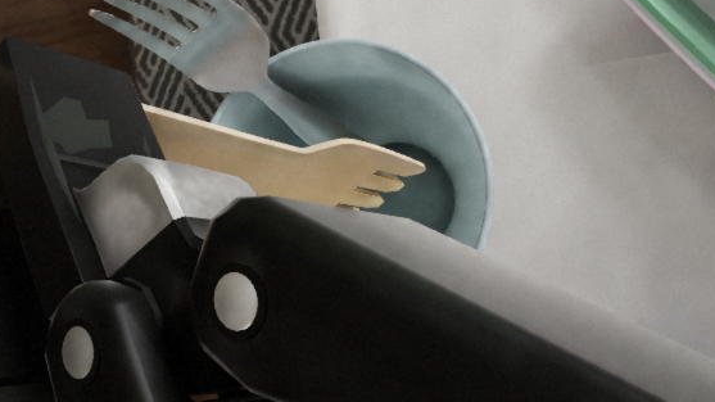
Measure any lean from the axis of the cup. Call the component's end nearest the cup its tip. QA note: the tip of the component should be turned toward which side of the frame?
Left
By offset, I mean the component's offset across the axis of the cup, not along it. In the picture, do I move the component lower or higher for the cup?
Move it higher in the picture.
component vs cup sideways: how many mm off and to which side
17 mm, right
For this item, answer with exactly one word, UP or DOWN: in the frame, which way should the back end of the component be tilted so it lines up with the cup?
DOWN
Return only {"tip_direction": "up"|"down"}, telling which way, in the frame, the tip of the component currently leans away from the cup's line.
{"tip_direction": "down"}
